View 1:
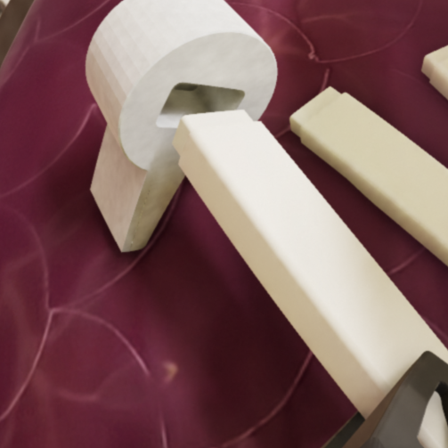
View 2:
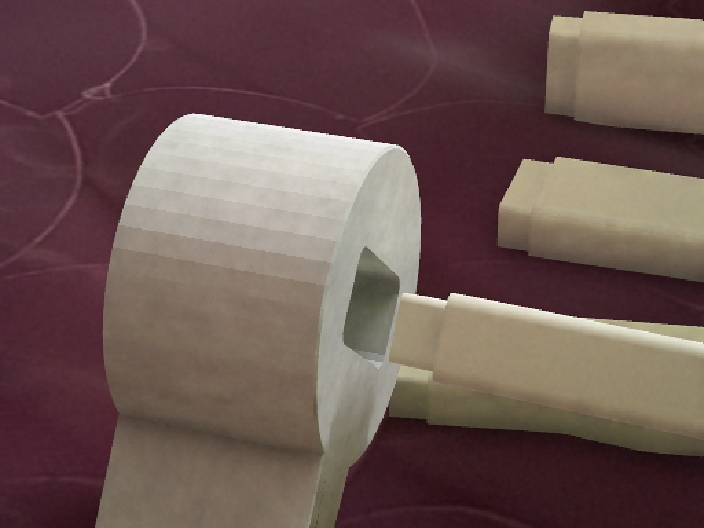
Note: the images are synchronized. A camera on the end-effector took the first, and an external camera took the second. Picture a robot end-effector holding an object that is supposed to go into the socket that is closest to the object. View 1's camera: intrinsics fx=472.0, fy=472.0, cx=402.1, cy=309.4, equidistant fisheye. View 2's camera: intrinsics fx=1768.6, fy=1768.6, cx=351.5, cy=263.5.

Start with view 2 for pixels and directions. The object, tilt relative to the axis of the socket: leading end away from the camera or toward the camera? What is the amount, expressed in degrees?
Toward, 2°
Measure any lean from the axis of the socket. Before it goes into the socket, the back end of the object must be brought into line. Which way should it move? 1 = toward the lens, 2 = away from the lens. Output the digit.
1
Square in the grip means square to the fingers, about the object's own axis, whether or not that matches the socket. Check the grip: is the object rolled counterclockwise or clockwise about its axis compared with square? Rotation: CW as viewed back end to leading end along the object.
Counterclockwise
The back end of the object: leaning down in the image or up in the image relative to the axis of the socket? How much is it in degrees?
Down, 1°
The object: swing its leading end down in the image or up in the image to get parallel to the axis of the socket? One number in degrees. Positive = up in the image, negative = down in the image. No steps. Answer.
-1
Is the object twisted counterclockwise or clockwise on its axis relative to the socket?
Counterclockwise
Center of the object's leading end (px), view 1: [209, 126]
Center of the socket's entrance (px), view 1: [201, 107]
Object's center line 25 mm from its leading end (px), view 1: [237, 164]
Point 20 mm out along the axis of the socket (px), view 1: [222, 135]
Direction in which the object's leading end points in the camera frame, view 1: [-0.63, -0.77, 0.10]
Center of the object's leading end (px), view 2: [411, 328]
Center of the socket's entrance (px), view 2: [372, 309]
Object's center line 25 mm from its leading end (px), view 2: [514, 350]
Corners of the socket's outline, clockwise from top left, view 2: [362, 242], [401, 279], [381, 370], [340, 341]
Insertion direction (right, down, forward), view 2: [-0.94, -0.17, 0.28]
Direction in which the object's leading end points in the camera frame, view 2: [-0.95, -0.19, 0.26]
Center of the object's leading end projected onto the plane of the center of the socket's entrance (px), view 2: [370, 321]
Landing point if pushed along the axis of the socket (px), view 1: [199, 112]
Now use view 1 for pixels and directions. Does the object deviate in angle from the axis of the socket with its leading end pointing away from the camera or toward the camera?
Toward
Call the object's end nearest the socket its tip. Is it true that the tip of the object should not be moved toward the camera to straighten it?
Yes
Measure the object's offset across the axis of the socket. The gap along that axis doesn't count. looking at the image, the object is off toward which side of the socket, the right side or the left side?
the left side
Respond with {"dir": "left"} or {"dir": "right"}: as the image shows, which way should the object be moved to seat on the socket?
{"dir": "right"}
